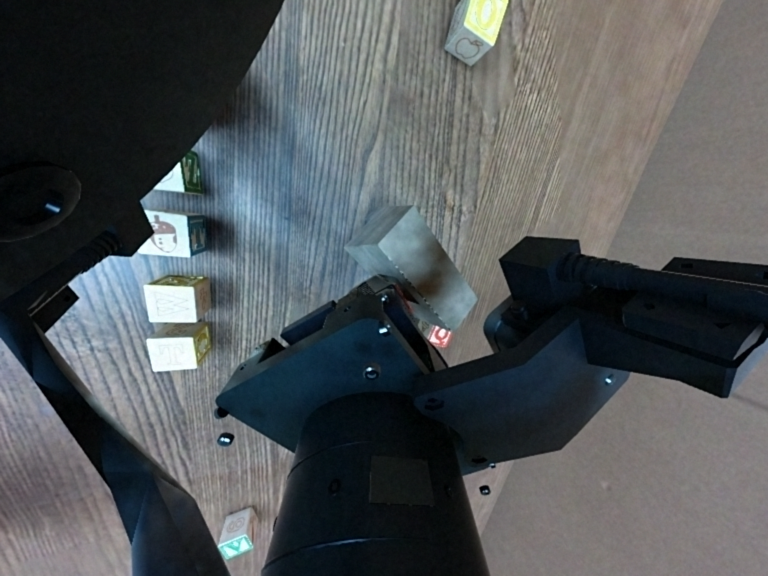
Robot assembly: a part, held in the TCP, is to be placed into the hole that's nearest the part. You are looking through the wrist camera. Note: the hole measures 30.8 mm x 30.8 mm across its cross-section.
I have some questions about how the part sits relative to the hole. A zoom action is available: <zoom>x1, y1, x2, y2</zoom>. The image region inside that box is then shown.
<zoom>340, 230, 440, 330</zoom>
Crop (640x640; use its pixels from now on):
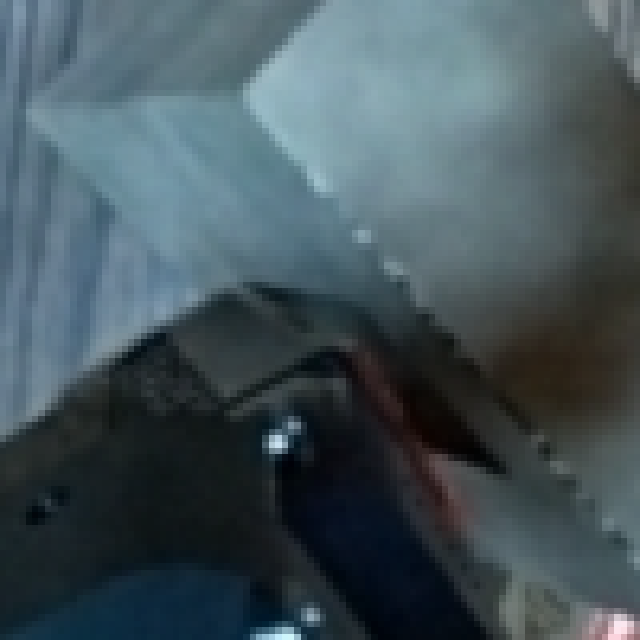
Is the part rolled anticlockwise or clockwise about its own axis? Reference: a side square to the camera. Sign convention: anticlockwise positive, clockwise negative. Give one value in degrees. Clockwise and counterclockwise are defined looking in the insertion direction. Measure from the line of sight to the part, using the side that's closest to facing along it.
-35
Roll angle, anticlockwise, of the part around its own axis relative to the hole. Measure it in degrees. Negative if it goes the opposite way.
-7
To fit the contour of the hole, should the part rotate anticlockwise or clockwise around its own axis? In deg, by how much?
anticlockwise, 7°
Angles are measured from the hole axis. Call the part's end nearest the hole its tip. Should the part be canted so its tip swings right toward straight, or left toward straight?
Left
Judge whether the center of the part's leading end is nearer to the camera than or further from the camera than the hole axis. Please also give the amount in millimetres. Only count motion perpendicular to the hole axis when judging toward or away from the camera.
Unclear from this view: somewhere between 10 mm nearer and 2 mm further. A closer look or another angle would help.
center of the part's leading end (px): (348, 397)
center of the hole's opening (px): (368, 375)
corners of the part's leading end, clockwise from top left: (227, 277), (360, 337), (475, 524), (338, 445)
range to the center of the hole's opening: 17.5 cm
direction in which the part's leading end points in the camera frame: [0.73, -0.65, 0.23]
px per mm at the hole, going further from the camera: 2.1
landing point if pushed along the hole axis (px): (373, 368)
